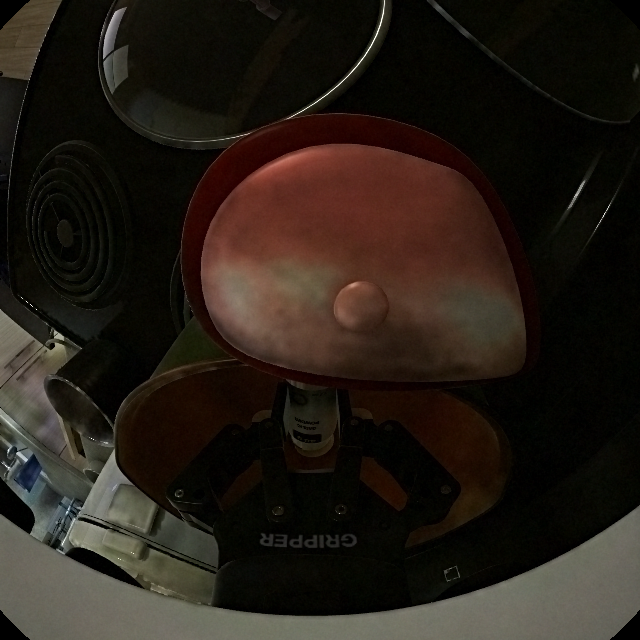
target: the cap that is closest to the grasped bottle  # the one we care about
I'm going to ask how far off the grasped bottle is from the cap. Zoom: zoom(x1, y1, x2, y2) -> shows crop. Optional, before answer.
zoom(230, 340, 380, 490)
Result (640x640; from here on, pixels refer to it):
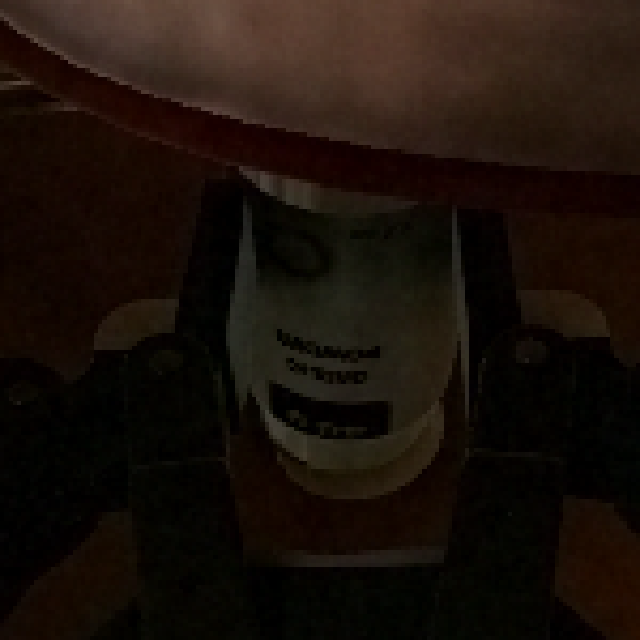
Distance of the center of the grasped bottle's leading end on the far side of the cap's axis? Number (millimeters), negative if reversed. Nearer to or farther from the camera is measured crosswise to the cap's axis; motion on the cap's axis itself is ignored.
-5
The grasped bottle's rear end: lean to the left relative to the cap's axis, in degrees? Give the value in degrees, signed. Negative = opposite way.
-8.0
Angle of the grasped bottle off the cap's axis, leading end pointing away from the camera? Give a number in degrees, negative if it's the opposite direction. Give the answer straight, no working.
11.3
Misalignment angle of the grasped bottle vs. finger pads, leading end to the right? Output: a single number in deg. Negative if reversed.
-3.1
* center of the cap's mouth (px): (349,398)
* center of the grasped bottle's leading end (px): (346,398)
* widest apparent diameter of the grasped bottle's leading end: 167 px
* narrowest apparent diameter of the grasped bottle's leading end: 140 px
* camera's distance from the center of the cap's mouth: 28.8 cm
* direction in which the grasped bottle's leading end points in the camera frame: [-0.03, 0.78, 0.62]
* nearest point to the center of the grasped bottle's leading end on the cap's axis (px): (344,379)
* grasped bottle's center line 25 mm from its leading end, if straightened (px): (325,322)
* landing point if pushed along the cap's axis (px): (351,416)
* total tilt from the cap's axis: 13.8°
